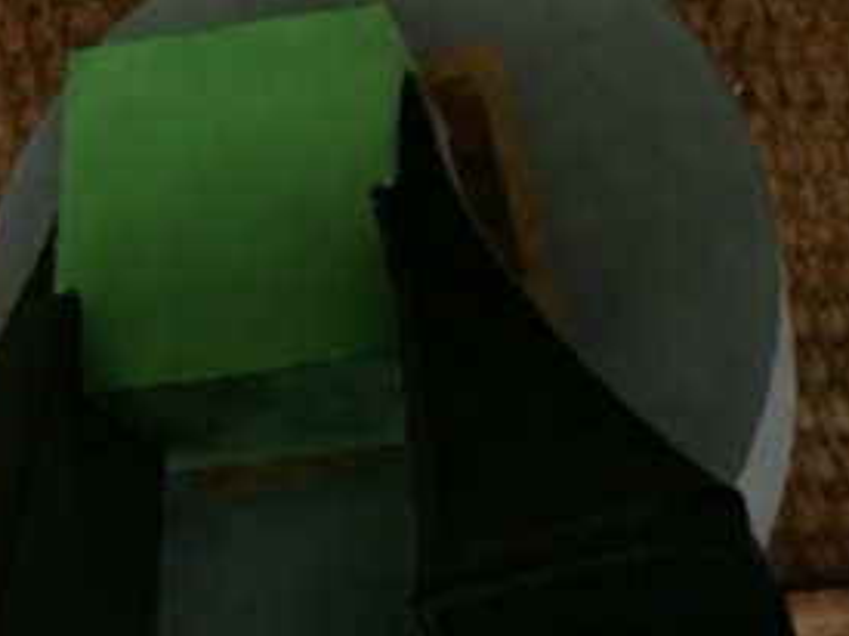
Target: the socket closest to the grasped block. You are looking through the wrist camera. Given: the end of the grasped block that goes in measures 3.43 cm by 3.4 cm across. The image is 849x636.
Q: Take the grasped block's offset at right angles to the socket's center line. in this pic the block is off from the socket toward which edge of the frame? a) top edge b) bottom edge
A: b

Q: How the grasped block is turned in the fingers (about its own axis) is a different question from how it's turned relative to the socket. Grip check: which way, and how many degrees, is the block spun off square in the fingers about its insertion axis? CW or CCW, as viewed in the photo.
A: CW 7°

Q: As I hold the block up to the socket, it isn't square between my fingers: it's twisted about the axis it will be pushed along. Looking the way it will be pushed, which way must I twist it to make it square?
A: Counterclockwise

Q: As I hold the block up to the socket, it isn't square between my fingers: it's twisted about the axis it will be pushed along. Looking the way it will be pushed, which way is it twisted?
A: Clockwise

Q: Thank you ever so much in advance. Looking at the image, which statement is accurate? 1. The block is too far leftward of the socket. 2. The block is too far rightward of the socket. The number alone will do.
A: 1

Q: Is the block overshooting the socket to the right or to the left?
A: left

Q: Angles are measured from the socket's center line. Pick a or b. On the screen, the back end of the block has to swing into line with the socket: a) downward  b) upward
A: b

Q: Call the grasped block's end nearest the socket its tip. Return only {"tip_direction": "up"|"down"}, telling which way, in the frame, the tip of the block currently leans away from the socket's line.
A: {"tip_direction": "up"}

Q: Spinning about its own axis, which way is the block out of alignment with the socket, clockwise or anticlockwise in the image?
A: It's out clockwise.

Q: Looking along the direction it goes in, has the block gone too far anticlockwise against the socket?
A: No
